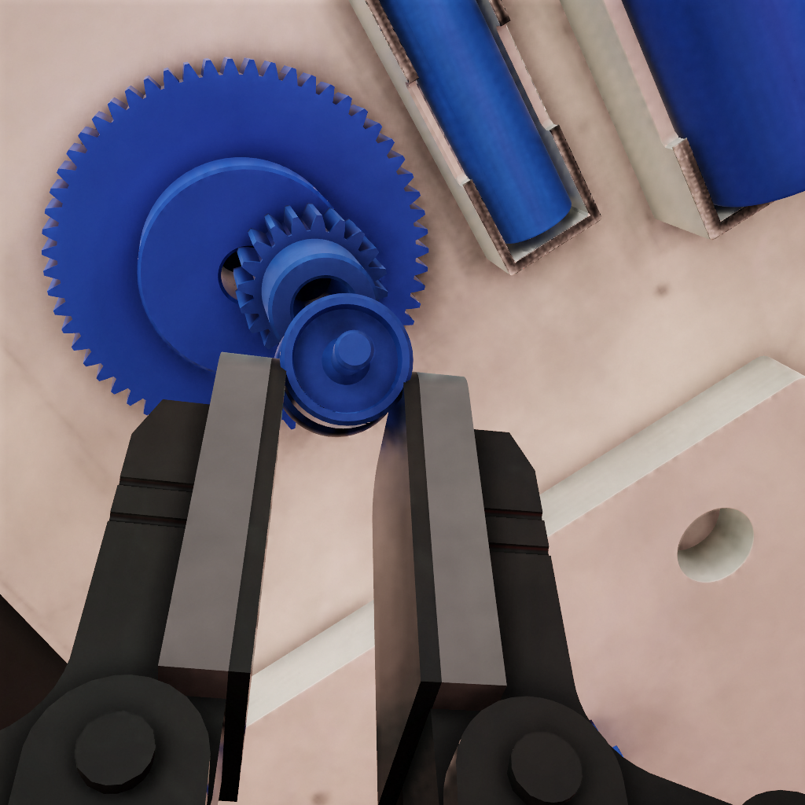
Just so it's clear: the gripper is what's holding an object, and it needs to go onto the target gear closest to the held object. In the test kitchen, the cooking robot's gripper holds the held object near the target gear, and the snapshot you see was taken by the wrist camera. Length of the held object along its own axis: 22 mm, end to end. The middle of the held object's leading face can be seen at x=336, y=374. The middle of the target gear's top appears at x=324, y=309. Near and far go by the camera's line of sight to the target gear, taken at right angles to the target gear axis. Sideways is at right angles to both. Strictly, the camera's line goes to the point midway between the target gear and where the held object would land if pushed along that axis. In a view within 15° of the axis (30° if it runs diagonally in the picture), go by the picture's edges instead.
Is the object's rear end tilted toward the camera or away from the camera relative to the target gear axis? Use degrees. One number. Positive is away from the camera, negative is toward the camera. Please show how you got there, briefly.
Leading end at x=336, y=374
20 mm back along its center line: x=352, y=352
If it were straight, that would be at x=370, y=443
The difference has a component of 80.8 px toward the camera
At about 9.76 px/mm, that's 80.8 / 9.76 = 8.3 mm
Its rear end leans asin(8.3 / 20) = 25° that way, so its leading end points away from the camera
=> -25

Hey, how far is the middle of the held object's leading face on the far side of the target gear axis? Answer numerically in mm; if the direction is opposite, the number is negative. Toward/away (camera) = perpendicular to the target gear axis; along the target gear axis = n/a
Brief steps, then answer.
Leading end at x=336, y=374, target gear at x=324, y=309
Gap along the axis ≈ 22.4 mm
Pushed straight on, it lands at x=309, y=320
Its miss has a component of 2.2 px away from the camera
Scale that way ≈ 7.08 px/mm
Offset = 2.2 / 7.08 = 0.3 mm
=> 0.3
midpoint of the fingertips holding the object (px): x=331, y=473
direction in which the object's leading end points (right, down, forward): [-0.15, 0.07, 0.99]
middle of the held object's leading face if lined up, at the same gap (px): x=354, y=361
